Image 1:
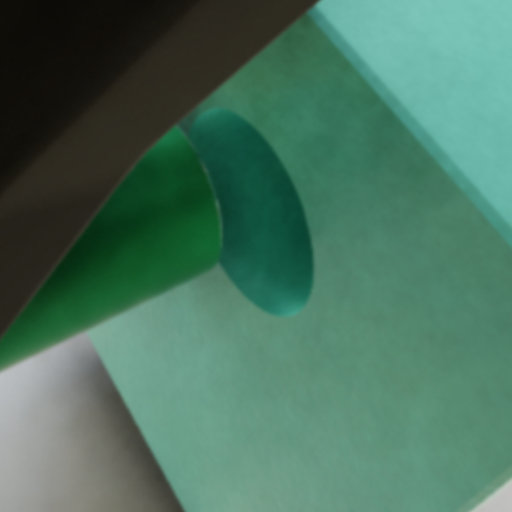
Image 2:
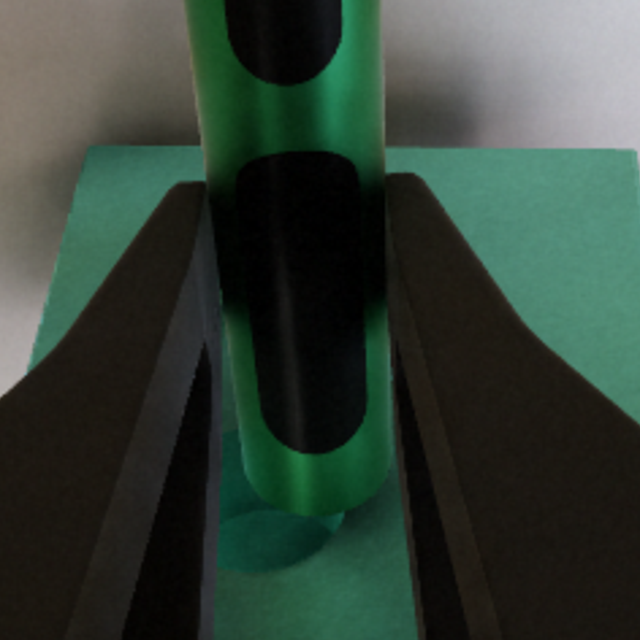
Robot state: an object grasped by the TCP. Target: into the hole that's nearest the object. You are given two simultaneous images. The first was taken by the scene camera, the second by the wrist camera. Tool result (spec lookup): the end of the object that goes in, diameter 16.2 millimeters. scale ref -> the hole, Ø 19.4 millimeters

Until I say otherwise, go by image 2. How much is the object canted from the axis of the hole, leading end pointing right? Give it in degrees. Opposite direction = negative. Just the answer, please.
0

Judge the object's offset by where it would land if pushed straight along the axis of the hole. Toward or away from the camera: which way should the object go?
Toward the camera

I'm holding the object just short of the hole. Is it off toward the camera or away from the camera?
It's off away from the camera.

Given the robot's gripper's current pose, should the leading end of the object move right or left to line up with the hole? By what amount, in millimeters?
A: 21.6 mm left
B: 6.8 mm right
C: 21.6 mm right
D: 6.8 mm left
D
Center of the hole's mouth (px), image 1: (244, 213)
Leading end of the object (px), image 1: (179, 189)
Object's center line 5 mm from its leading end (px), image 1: (132, 208)
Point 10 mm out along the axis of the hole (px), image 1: (146, 256)
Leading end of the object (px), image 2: (317, 459)
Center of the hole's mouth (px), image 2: (258, 495)
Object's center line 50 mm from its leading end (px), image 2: (290, 94)
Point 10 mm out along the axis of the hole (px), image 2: (251, 437)
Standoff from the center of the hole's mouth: 2.4 mm
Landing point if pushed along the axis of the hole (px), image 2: (318, 473)
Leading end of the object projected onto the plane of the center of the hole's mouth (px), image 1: (201, 180)

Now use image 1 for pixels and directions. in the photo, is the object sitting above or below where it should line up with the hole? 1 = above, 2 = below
1
